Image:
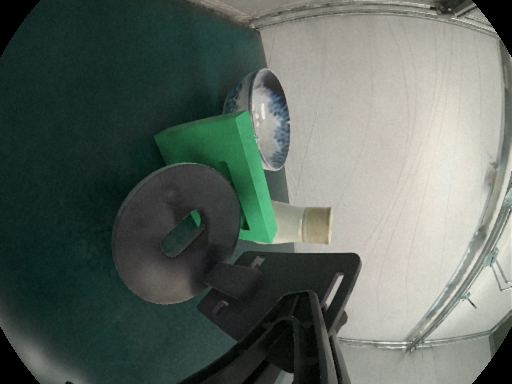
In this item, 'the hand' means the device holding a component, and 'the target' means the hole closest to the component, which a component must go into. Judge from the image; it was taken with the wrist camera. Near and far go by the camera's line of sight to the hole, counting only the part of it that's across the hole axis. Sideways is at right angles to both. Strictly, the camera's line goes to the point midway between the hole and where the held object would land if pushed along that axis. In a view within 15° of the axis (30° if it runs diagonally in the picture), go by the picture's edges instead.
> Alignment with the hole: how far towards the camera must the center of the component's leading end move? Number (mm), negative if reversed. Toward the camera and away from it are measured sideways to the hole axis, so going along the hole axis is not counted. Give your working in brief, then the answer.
Leading end at (234, 194), hole at (233, 199)
Gap along the axis ≈ 3.3 mm
Pushed straight in, it lands at (236, 191)
Its miss has a component of 8.4 px towards the camera
Scale that way ≈ 0.96 px/mm
Offset = 8.4 / 0.96 = 8.8 mm
Answer: -8.8
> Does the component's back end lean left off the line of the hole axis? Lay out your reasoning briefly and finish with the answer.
Leading end at (234, 194)
50 mm back along its center line: (179, 246)
If it were straight, that would be at (193, 251)
The difference has a component of 14.7 px left
At about 1.84 px/mm, that's 14.7 / 1.84 = 8.0 mm
Its back end leans asin(8.0 / 50) = 9° that way, so its leading end points right
Answer: Yes
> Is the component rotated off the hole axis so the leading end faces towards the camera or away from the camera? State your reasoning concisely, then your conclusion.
If it were straight, the component would be seen about 48° from end-on
It's seen about 60° from end-on
Its back end leans 60 - 48 = 12° away from the camera, so its leading end points towards the camera
Answer: Towards
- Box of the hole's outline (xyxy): [213, 160, 250, 230]
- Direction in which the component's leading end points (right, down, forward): [0.57, -0.58, 0.58]
